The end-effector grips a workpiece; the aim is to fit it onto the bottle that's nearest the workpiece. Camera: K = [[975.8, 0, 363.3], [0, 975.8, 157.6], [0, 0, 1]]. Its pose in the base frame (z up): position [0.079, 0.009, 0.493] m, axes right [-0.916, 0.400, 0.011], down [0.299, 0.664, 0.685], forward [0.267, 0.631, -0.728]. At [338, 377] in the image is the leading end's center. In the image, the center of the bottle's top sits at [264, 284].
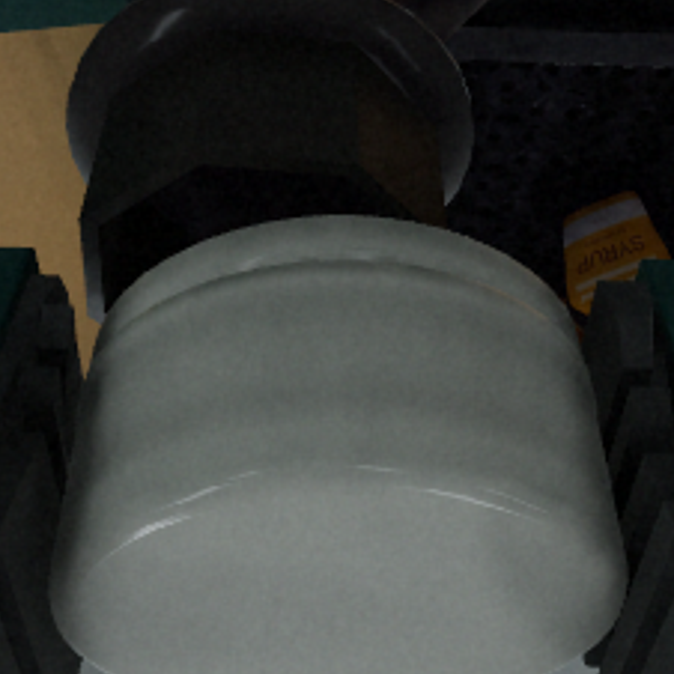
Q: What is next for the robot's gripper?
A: Move the workpiece 6.2 mm left. Then push it straight on.

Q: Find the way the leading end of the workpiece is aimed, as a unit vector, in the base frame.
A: [0.02, 0.00, -1.00]

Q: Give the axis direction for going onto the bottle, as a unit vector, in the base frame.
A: [0.00, 0.00, -1.00]

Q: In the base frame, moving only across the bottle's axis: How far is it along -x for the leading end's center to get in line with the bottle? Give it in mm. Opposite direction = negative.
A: -5.6

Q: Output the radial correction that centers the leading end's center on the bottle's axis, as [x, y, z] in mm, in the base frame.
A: [5.6, -2.8, 0.0]
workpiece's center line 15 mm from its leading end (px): [340, 569]
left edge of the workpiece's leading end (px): [94, 373]
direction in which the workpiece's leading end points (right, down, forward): [-0.03, -0.68, 0.73]
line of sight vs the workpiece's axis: 55 degrees
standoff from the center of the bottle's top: 8.9 mm
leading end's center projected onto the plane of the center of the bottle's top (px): [339, 286]
